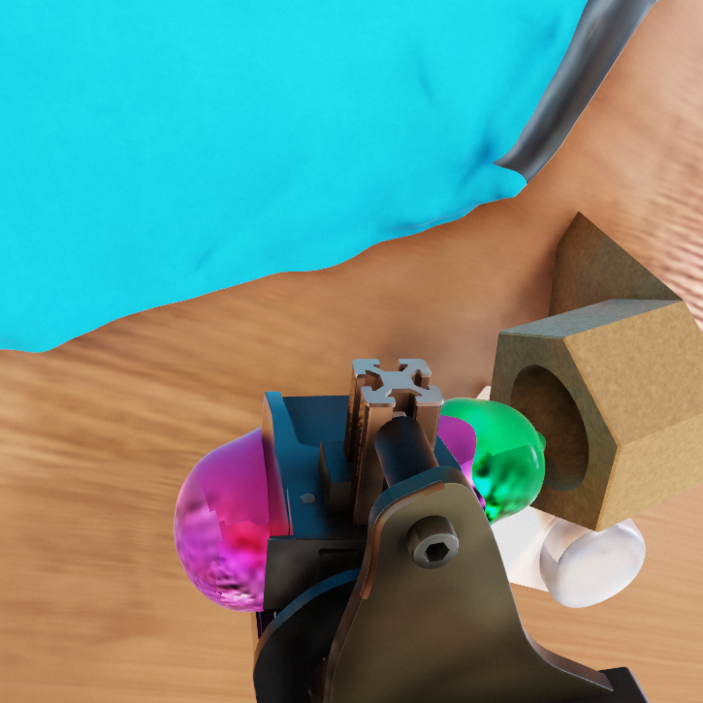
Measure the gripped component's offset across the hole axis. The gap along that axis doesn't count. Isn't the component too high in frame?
No
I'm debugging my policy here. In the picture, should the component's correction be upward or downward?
Upward
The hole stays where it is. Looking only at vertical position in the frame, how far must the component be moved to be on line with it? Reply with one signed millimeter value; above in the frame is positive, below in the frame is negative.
+2 mm
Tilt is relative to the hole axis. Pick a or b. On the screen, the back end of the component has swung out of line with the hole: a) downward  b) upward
b
